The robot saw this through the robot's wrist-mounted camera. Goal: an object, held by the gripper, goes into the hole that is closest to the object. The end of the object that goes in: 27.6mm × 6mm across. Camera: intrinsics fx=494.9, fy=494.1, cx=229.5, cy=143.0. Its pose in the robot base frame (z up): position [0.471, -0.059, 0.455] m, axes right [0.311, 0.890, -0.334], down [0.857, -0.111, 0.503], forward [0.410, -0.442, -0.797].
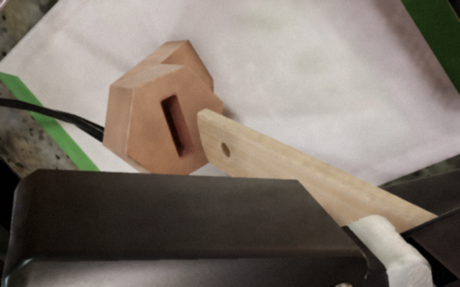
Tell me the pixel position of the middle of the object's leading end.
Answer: [204, 134]
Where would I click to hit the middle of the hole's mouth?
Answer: [177, 126]
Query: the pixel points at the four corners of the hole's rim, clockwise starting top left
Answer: [159, 101], [175, 93], [194, 150], [179, 158]
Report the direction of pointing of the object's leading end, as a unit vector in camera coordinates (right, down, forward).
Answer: [-0.55, -0.28, 0.78]
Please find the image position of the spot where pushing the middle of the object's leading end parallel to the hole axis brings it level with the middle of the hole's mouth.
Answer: [188, 130]
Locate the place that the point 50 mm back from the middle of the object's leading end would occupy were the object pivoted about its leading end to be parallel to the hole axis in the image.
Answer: [275, 152]
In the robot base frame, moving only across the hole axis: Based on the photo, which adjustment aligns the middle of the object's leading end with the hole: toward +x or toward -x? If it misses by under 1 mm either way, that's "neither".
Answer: -x
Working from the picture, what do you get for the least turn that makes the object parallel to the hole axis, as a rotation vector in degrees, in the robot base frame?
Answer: [-6, -3, 5]
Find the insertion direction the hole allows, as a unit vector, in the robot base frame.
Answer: [0.00, -0.87, -0.50]
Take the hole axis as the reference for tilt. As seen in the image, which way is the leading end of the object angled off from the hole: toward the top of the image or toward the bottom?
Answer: top
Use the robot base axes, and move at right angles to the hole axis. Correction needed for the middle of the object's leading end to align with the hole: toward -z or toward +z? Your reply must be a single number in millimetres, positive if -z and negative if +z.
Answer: -4.1
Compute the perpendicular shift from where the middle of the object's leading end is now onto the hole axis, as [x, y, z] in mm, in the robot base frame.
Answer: [-4.7, -2.3, 4.1]
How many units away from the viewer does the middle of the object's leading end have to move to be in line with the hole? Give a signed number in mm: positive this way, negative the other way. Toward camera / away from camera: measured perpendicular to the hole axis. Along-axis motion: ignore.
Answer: -6.7
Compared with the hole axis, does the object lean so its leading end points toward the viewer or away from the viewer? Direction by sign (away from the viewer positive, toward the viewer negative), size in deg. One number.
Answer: 1.0
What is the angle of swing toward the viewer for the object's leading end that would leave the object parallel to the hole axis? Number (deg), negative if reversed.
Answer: 1.0
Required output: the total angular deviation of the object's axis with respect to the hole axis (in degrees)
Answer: 7.9°
